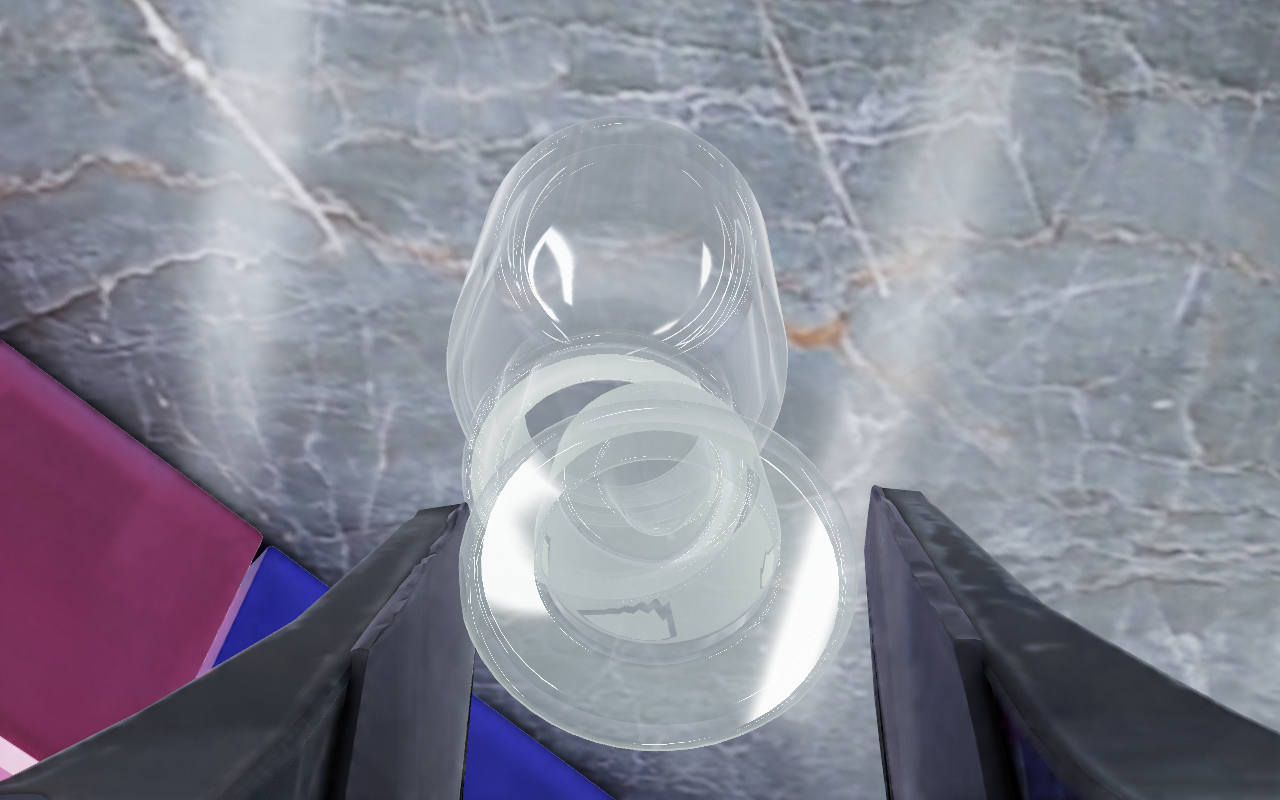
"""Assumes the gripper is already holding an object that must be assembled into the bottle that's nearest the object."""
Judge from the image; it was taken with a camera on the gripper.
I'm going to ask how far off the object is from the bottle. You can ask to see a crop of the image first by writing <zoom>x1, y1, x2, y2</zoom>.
<zoom>420, 180, 930, 690</zoom>
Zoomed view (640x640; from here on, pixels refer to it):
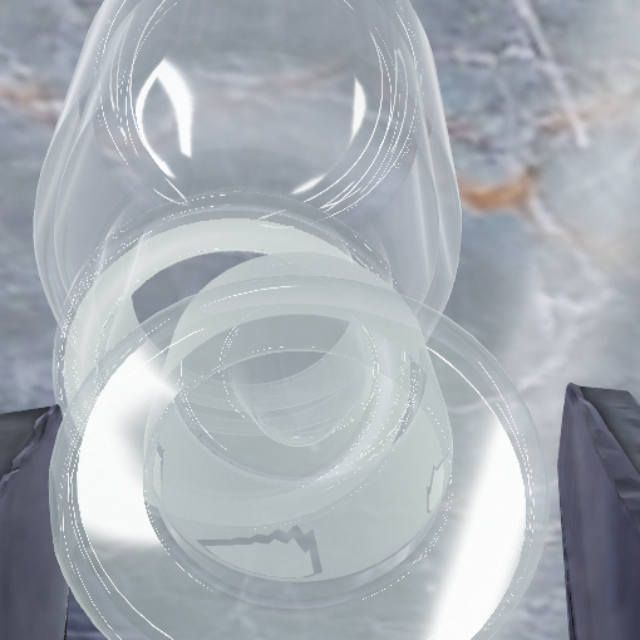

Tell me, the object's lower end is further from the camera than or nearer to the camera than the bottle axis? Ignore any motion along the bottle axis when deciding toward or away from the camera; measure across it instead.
nearer

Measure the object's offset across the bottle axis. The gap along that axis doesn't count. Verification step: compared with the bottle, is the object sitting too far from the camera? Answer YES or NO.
NO

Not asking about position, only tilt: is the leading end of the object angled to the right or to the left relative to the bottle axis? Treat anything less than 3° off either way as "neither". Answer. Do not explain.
neither
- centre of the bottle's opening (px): (237, 377)
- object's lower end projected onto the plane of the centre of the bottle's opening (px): (298, 326)
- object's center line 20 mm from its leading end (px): (298, 492)
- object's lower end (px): (297, 369)
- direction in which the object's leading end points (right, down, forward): [0.01, -0.43, 0.91]
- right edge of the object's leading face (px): (428, 374)
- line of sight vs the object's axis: 28°
